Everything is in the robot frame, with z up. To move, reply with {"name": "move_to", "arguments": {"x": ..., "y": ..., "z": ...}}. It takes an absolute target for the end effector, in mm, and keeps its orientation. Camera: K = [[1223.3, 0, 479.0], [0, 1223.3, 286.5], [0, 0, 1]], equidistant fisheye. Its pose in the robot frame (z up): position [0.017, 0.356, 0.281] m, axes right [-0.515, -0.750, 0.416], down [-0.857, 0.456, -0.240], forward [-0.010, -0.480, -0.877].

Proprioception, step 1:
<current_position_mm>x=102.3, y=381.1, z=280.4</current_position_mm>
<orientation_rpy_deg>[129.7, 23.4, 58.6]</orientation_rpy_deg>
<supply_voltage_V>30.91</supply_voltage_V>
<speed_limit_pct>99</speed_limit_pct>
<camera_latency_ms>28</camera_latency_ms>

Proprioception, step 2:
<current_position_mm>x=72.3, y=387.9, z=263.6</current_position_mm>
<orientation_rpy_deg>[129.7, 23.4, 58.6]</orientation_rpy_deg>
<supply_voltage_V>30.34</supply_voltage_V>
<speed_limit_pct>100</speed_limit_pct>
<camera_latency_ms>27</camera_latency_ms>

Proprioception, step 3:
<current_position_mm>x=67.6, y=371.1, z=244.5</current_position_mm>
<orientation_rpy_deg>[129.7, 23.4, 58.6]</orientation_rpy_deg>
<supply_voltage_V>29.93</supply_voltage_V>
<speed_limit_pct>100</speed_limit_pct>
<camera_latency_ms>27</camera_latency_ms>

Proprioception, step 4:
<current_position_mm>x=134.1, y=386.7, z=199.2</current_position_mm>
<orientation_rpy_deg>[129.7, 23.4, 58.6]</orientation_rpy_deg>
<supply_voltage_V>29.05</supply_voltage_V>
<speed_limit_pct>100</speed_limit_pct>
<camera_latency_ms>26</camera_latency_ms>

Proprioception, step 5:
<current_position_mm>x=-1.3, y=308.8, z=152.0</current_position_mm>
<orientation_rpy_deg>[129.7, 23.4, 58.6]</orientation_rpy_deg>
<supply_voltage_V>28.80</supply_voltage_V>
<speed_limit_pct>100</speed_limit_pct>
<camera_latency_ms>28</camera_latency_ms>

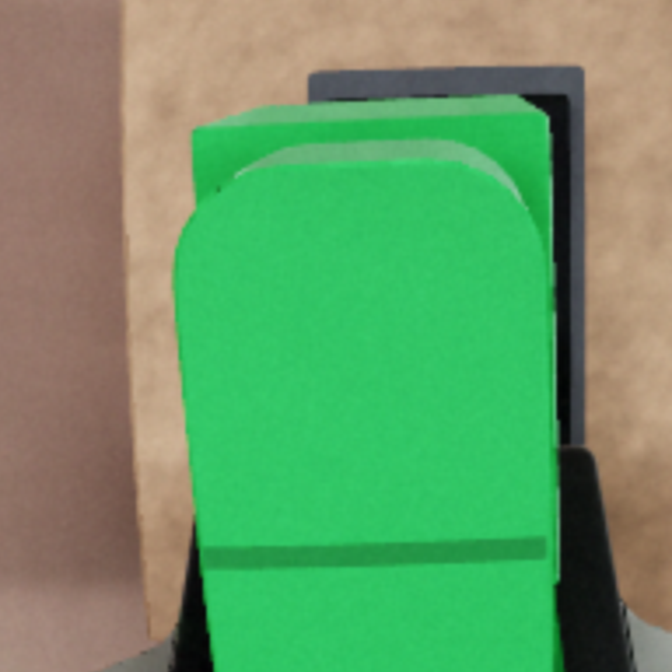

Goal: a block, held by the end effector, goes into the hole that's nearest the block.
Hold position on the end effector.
{"name": "move_to", "arguments": {"x": -1.3, "y": 308.8, "z": 152.0}}
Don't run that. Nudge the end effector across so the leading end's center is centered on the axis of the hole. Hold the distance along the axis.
{"name": "move_to", "arguments": {"x": -1.4, "y": 308.8, "z": 152.0}}
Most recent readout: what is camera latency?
28 ms
